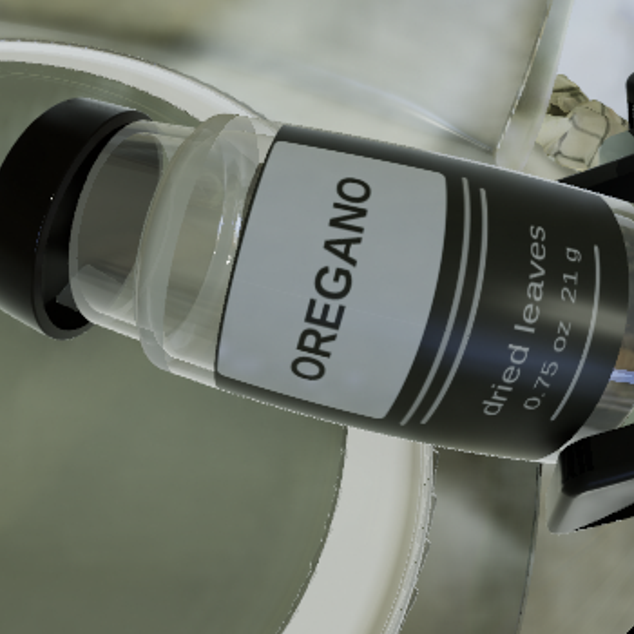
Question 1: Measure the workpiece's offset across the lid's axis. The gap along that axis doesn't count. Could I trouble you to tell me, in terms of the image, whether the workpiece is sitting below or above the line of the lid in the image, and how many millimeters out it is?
Above, 2 mm

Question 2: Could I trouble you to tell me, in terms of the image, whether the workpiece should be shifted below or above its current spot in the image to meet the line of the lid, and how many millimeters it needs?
Below, 2 mm

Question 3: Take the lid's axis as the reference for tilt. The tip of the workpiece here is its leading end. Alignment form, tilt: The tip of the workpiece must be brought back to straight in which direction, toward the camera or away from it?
The tip must be brought back 4.9° toward the camera.

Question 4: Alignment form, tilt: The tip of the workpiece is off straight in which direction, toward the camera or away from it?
The tip is off straight by 4.9° away from the camera.

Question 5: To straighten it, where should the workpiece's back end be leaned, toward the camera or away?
It should be leaned away from the camera.

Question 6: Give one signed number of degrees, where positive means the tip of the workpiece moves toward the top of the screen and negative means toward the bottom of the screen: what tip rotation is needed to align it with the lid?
5.1

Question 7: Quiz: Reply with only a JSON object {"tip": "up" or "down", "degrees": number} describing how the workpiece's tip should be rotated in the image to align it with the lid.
{"tip": "up", "degrees": 5.1}

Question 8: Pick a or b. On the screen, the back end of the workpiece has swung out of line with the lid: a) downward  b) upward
b
